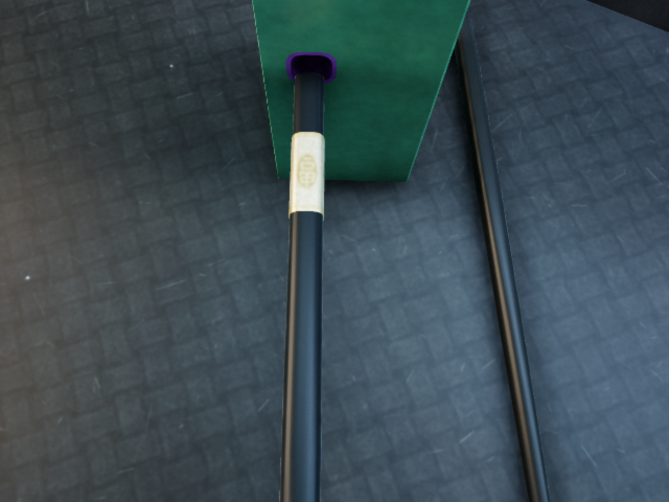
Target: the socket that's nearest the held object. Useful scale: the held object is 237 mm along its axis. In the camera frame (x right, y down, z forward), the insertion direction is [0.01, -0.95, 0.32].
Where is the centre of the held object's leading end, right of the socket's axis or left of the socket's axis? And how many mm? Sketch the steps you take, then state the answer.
Leading end at [309, 80], socket at [311, 68]
Gap along the axis ≈ 0.8 mm
Pushed straight in, it lands at [309, 77]
Its miss has a component of 1.6 px left
Scale that way ≈ 4.17 px/mm
Offset = 1.6 / 4.17 = 0.4 mm
So: Left, 0.4 mm
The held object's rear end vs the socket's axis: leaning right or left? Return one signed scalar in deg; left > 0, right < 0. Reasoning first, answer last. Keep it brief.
Leading end at [309, 80]
50 mm back along its center line: [305, 274]
If it were straight, that would be at [302, 278]
The difference has a component of 2.3 px right
At about 4.74 px/mm, that's 2.3 / 4.74 = 0.5 mm
Its rear end leans asin(0.5 / 50) = 1° that way, so its leading end points left
So: -1
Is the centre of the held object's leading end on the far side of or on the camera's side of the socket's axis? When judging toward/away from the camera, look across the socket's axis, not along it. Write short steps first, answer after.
Leading end at [309, 80], socket at [311, 68]
Gap along the axis ≈ 0.8 mm
Pushed straight in, it lands at [309, 77]
Its miss has a component of 8.5 px away from the camera
Scale that way ≈ 2.59 px/mm
Offset = 8.5 / 2.59 = 3.3 mm
So: Far side
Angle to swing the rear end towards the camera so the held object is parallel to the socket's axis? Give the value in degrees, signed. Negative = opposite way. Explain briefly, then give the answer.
If it were straight, the held object would be seen about 54° from end-on
It's seen about 51° from end-on
Its rear end leans 54 - 51 = 3° towards the camera, so its leading end points away from the camera
So: -3
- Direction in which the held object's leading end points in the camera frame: [0.00, -0.93, 0.37]
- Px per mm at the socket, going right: 4.2
